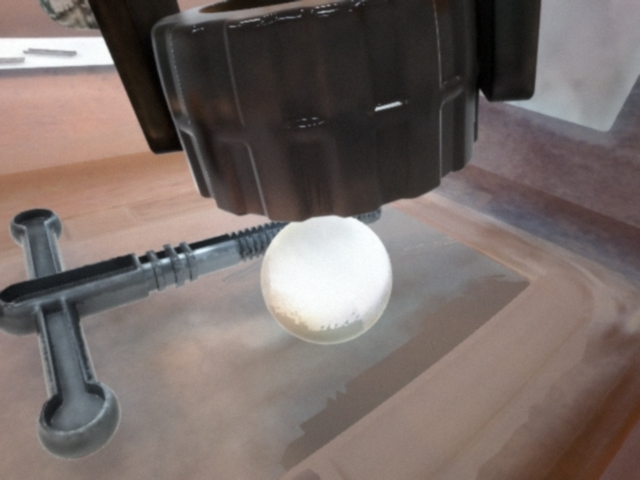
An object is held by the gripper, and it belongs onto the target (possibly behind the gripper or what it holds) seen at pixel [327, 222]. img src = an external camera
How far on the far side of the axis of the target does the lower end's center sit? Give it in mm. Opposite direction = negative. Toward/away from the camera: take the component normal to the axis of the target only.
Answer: -3.9
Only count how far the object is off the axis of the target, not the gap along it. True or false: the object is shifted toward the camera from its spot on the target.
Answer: True
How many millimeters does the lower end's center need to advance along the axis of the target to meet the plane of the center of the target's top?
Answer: 20.8 mm
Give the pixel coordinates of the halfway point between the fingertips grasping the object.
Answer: [335, 135]
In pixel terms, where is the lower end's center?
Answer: [332, 150]
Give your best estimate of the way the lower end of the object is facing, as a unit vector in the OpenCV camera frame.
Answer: [0.16, 0.82, 0.56]
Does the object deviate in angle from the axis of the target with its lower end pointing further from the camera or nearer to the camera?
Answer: further
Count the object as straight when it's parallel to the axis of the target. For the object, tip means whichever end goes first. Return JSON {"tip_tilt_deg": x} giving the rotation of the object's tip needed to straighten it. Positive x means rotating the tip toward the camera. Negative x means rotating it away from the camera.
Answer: {"tip_tilt_deg": 1.6}
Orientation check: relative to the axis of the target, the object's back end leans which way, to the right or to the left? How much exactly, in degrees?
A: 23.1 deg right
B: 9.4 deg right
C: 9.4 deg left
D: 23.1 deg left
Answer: C
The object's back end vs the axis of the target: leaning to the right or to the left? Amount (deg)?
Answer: 9.4 deg left
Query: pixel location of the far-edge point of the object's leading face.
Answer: [332, 108]
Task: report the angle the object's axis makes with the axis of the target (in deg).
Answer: 9.5
